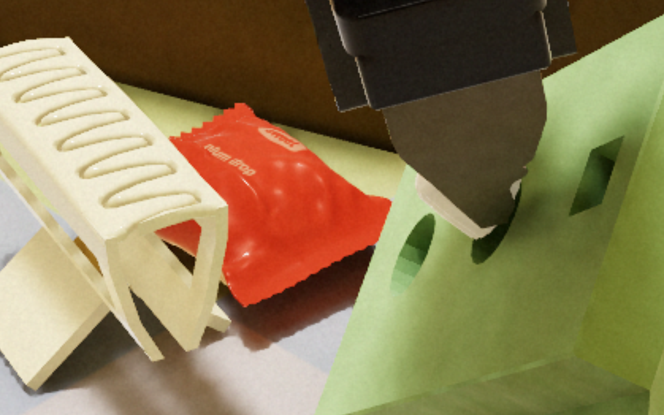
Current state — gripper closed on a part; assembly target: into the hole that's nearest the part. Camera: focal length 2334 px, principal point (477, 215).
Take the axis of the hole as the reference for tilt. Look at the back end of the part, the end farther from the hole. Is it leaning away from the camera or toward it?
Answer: Toward it
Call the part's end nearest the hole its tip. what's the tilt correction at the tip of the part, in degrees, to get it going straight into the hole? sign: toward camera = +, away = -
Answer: +3.3°
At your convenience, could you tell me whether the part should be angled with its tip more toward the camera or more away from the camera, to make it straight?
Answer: Toward
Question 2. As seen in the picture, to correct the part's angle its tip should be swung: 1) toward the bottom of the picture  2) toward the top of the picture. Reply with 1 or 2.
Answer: 2
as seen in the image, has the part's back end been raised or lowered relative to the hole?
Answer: it's been raised.
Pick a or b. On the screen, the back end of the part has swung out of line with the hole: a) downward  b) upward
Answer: b
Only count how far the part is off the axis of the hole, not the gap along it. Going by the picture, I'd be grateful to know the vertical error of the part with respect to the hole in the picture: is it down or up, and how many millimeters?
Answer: Up, 3 mm
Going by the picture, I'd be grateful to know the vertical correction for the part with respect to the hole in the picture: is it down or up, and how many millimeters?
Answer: Down, 3 mm
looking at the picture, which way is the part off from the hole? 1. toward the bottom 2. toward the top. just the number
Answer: 2
